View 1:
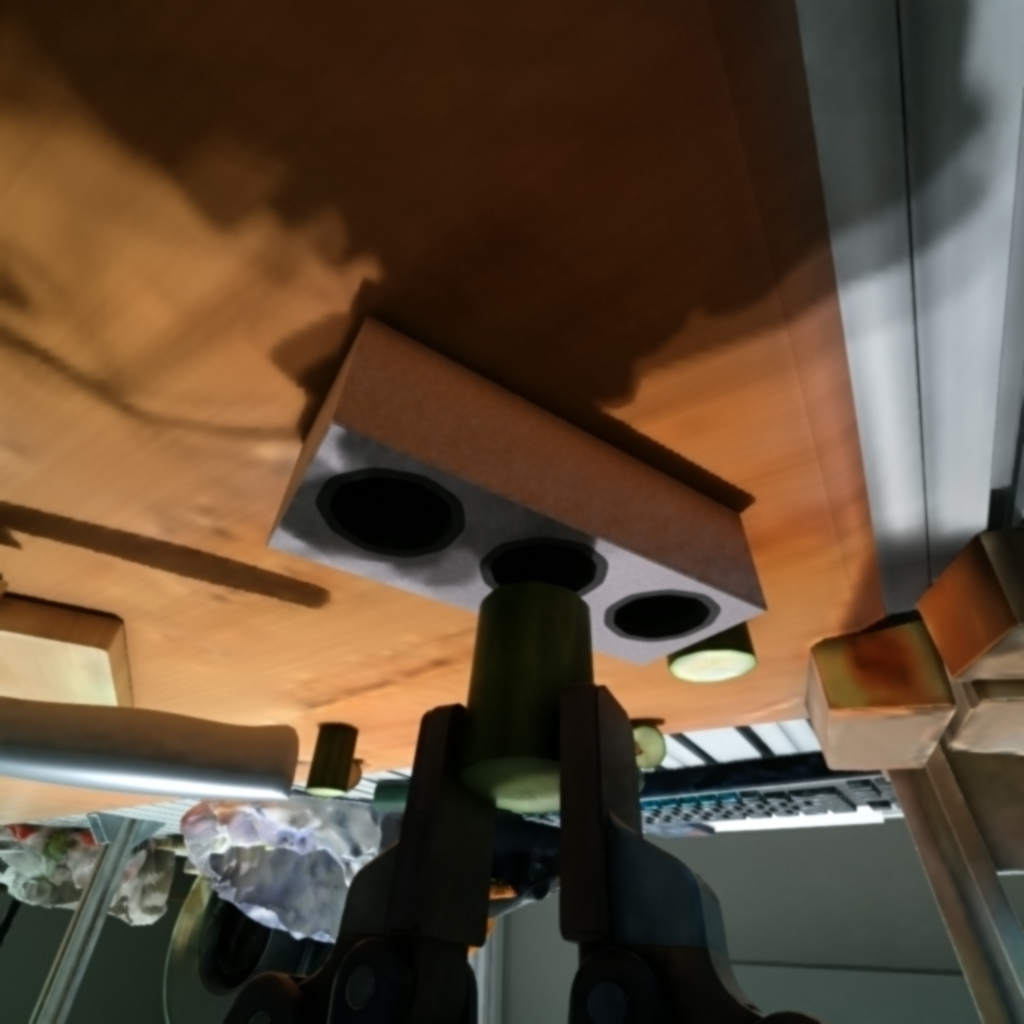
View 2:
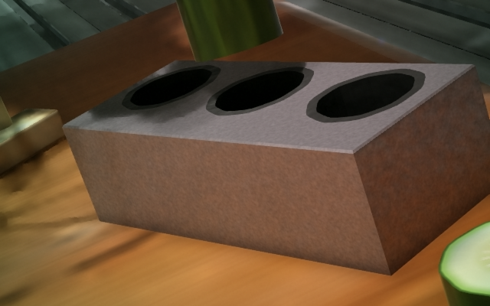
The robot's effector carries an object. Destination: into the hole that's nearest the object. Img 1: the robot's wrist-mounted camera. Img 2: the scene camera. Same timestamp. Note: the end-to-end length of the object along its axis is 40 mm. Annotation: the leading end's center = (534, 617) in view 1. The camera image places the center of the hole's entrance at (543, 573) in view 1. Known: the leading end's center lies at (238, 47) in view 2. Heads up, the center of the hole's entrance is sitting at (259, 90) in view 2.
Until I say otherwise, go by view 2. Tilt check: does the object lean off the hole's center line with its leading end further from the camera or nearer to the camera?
nearer

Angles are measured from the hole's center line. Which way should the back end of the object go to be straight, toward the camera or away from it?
Toward the camera, by 10°.

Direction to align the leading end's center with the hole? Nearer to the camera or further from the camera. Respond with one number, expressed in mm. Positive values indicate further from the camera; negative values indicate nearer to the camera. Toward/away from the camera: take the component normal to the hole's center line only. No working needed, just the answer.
-3

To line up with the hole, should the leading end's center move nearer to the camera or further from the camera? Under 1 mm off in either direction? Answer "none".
nearer
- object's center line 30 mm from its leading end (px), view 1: (530, 736)
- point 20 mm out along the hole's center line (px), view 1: (544, 644)
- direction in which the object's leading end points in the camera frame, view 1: [0.06, -0.67, 0.74]
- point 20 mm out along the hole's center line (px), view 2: (238, 28)
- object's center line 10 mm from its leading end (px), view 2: (228, 15)
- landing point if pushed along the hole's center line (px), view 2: (252, 89)
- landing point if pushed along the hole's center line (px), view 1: (534, 569)

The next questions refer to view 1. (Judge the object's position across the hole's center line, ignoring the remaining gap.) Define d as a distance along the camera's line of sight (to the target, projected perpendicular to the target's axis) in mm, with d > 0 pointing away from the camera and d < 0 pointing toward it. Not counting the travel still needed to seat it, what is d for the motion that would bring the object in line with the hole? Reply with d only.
2
